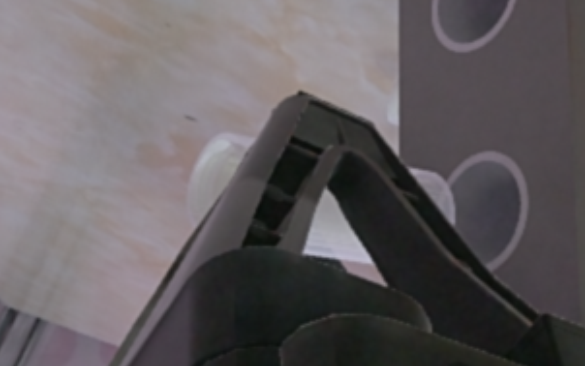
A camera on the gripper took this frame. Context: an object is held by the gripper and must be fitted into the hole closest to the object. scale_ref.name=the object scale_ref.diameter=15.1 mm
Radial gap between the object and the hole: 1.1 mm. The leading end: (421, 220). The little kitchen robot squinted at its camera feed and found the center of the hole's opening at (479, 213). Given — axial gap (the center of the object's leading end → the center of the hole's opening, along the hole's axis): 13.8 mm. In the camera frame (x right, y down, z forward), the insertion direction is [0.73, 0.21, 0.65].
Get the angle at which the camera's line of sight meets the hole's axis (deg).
45°
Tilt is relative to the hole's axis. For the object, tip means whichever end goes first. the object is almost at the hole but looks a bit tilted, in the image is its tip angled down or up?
its tip is angled up.
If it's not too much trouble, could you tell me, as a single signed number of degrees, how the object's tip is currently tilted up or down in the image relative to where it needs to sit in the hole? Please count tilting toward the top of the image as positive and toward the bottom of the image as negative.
+5°
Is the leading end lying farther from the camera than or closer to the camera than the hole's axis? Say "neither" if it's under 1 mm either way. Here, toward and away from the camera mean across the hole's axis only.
closer
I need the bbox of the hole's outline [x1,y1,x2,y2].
[440, 160, 520, 266]
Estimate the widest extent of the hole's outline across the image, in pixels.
108 px
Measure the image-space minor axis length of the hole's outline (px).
76 px
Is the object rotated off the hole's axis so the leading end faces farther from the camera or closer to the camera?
closer
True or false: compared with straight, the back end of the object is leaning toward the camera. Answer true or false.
false
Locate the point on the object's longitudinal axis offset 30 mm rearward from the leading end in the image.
(255, 194)
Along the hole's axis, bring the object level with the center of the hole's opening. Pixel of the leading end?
(483, 238)
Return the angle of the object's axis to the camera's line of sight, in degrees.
50°
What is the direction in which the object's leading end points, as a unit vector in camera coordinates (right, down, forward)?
[0.78, 0.13, 0.62]
